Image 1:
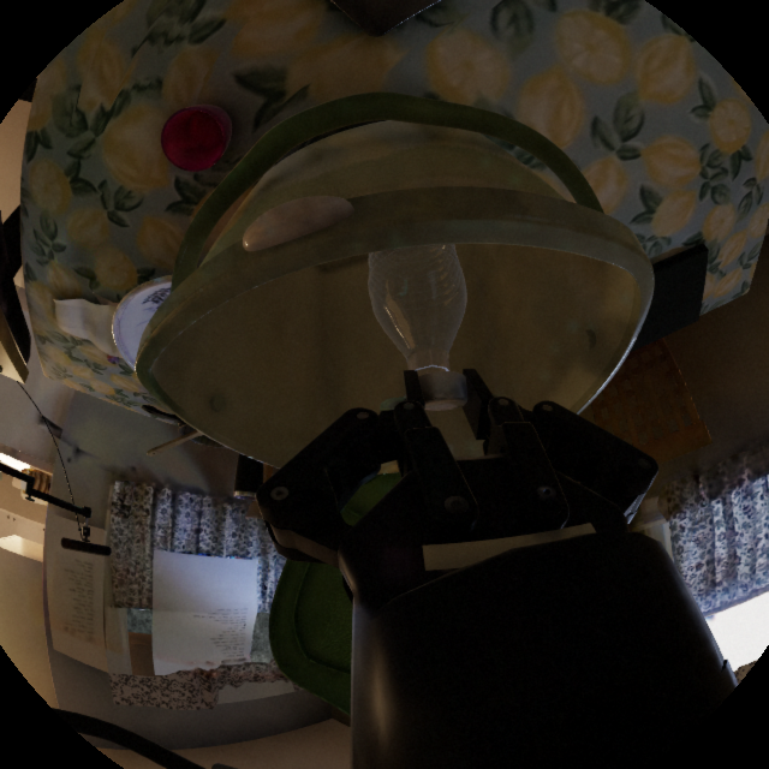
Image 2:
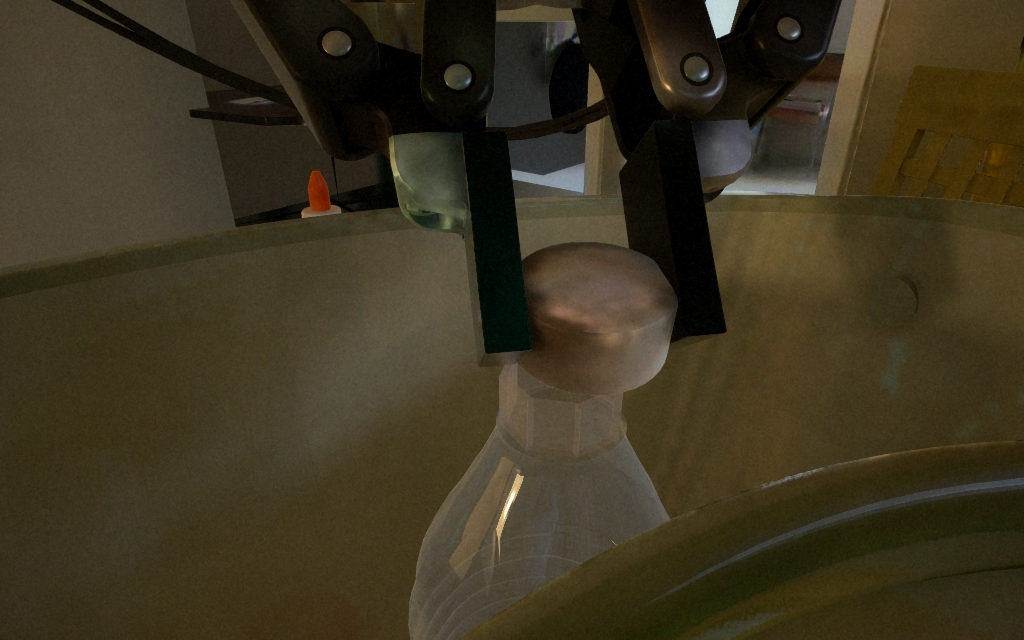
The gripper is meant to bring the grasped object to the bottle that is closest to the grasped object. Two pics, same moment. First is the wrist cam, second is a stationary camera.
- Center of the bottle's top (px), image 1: [430, 376]
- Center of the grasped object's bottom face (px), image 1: [440, 379]
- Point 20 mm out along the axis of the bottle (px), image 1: [434, 410]
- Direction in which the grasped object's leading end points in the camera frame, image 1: [-0.02, -0.95, 0.30]
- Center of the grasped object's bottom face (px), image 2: [586, 344]
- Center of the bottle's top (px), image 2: [563, 371]
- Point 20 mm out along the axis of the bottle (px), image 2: [567, 267]
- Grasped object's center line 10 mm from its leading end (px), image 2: [590, 299]
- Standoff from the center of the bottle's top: 3.6 mm
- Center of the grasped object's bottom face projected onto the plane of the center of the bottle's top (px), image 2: [585, 362]
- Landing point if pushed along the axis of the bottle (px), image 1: [439, 373]
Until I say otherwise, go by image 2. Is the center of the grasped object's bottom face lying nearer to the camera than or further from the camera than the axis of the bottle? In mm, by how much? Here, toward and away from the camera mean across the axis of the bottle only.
Further, 3.7 mm
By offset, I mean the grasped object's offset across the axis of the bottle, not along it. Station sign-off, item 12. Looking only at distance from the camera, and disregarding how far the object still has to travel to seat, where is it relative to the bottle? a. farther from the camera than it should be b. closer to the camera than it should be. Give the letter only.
a
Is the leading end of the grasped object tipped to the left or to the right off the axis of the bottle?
Left
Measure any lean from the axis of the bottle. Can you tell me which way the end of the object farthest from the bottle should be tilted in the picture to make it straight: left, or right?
Left
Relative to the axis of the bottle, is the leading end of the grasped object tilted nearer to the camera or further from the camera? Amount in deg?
Further, 10°
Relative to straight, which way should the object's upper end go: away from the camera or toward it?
Its upper end should go away from the camera.
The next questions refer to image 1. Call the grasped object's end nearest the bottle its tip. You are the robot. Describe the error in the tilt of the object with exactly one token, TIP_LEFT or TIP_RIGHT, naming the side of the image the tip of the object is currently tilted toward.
TIP_RIGHT
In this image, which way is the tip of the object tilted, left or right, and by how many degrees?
Right, 3 degrees
